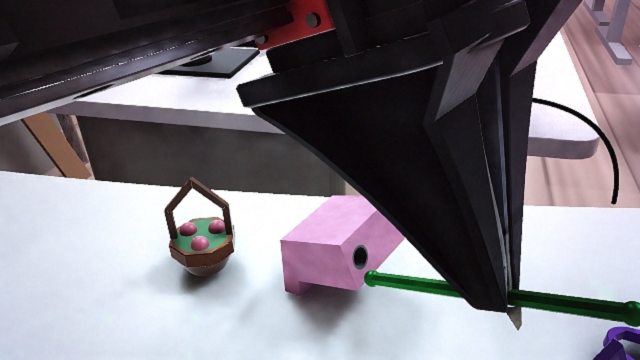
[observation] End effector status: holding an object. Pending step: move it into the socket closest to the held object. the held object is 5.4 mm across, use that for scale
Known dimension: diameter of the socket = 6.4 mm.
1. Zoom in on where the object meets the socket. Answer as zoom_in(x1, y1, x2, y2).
zoom_in(340, 230, 470, 360)
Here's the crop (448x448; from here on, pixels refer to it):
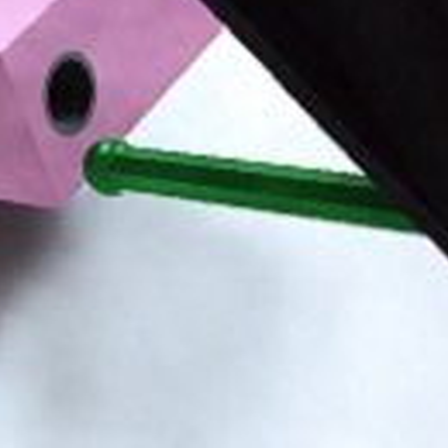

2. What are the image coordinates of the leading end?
(89, 164)

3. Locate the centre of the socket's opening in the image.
(70, 93)

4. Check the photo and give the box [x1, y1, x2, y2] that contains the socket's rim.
[48, 59, 91, 128]

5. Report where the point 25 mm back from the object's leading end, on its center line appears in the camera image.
(320, 195)

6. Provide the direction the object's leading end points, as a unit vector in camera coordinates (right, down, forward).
[-0.70, 0.03, 0.72]

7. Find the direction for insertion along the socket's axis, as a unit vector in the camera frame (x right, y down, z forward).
[-0.72, 0.02, 0.70]

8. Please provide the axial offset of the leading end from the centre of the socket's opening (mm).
3.6 mm

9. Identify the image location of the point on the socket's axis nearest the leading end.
(100, 96)

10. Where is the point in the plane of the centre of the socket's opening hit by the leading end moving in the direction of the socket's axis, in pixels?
(59, 160)
